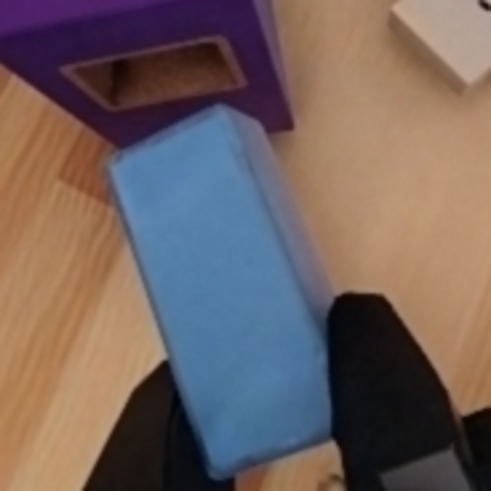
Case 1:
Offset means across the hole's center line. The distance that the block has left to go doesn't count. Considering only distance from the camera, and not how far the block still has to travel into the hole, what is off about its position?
It is too far from the camera
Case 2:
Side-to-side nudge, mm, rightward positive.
-3 mm
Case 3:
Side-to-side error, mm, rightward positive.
3 mm
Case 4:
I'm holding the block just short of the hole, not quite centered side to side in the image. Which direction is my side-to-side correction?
Leftward.
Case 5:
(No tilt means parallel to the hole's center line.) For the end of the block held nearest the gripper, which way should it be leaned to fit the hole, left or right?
left
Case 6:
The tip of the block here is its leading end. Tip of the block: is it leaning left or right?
Left.
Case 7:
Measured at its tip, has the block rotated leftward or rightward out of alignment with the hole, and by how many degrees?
Leftward, 14°
